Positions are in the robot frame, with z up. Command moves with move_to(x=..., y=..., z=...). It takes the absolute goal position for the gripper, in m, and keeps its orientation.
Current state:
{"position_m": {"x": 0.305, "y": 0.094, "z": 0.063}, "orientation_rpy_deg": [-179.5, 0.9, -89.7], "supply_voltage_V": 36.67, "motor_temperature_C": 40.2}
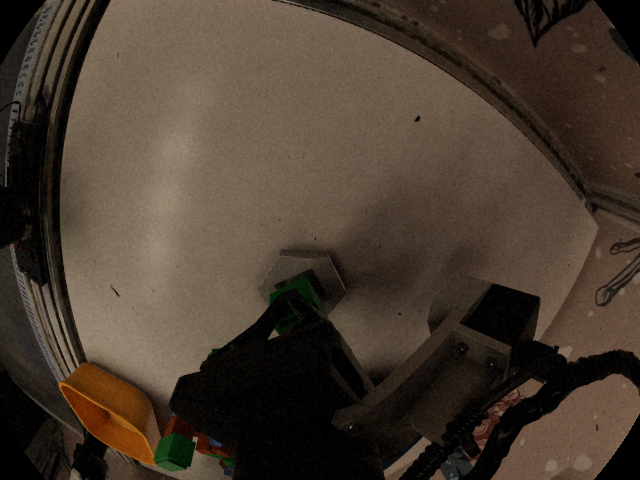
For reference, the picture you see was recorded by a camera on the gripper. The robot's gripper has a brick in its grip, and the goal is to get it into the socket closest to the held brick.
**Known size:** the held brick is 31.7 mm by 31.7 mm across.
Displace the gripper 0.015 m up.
move_to(x=0.305, y=0.094, z=0.078)

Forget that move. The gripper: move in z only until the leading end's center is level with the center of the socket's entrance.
move_to(x=0.305, y=0.094, z=0.056)
